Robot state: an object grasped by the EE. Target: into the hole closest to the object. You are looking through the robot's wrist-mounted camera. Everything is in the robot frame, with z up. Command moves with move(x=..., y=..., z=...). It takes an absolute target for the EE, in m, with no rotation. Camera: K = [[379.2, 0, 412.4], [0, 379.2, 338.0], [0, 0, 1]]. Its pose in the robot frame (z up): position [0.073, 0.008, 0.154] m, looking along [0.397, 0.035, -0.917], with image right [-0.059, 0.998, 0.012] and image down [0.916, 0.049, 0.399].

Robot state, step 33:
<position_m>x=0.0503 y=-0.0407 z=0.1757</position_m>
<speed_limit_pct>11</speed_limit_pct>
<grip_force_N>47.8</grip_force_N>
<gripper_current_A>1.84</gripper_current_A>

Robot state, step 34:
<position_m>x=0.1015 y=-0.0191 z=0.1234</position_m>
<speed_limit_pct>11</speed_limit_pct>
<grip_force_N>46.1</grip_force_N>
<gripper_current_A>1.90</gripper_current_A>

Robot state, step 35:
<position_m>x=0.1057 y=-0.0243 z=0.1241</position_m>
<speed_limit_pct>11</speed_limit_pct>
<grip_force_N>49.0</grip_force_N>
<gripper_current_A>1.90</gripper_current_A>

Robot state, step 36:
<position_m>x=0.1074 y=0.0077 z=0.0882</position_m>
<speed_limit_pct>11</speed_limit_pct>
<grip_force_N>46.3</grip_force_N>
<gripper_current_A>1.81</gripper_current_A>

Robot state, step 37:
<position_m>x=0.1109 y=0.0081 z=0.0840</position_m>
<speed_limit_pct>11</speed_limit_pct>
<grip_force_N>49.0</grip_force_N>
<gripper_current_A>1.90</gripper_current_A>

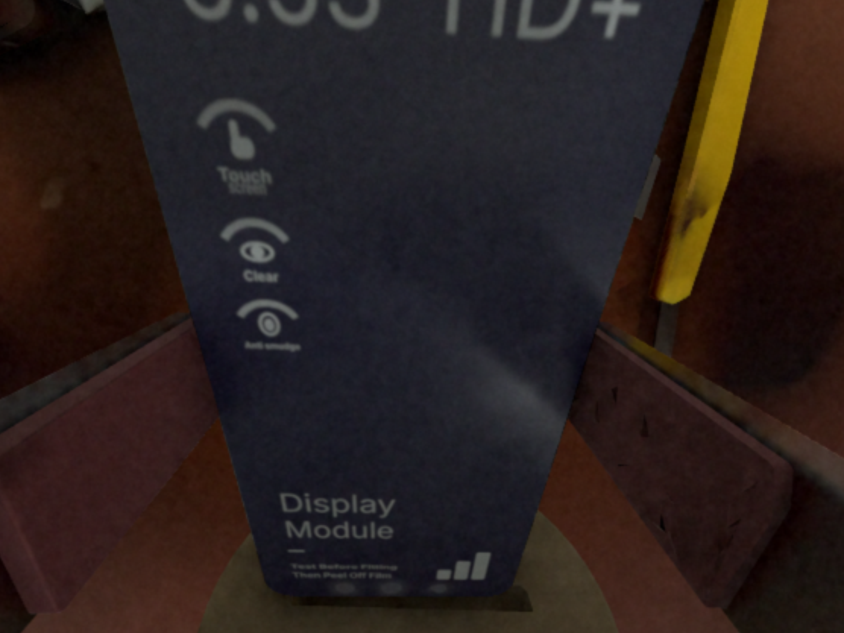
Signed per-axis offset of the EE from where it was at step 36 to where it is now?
x=0.0035 y=0.0004 z=-0.0042
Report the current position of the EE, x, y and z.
x=0.1109 y=0.0081 z=0.0840
